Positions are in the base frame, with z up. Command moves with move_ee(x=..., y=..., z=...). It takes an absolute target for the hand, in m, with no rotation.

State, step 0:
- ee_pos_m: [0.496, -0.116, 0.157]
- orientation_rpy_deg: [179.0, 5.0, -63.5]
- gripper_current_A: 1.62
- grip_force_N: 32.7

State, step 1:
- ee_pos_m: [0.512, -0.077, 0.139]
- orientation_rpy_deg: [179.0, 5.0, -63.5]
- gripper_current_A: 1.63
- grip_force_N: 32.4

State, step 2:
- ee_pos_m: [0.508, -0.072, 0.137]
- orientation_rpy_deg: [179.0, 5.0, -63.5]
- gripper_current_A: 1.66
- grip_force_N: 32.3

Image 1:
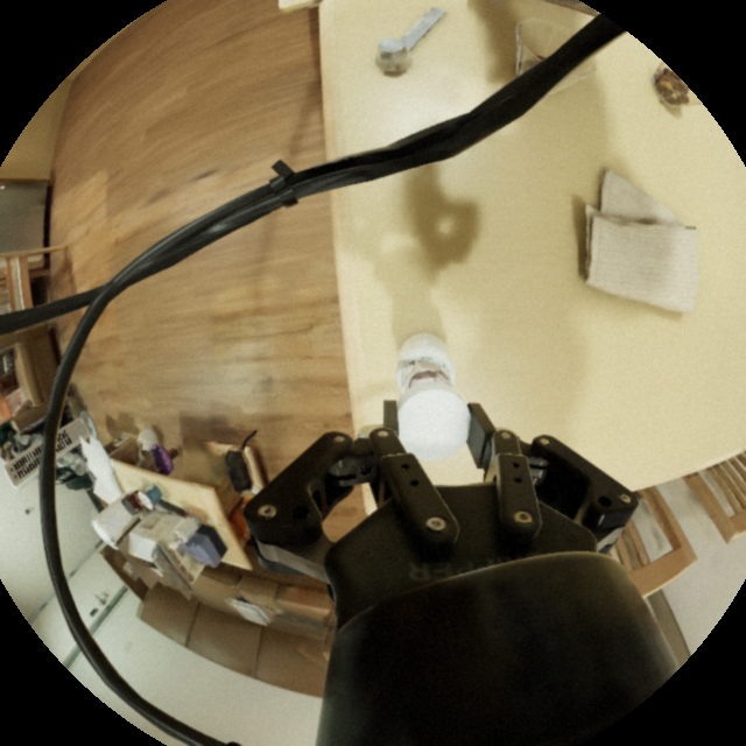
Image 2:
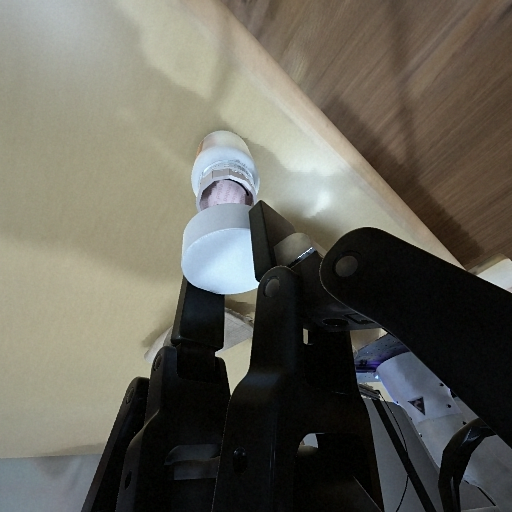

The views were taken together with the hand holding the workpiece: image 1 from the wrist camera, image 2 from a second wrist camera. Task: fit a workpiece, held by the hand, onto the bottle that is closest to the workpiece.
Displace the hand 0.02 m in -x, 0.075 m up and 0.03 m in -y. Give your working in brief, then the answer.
Now at [0.508, -0.072, 0.137]
Move by [-0.020, -0.030, 0.075]
x: 0.508 - 0.020 = 0.488
y: -0.072 - 0.030 = -0.102
z: 0.137 + 0.075 = 0.212
Answer: move_ee(x=0.488, y=-0.102, z=0.212)
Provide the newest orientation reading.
[179.0, 5.0, -63.5]
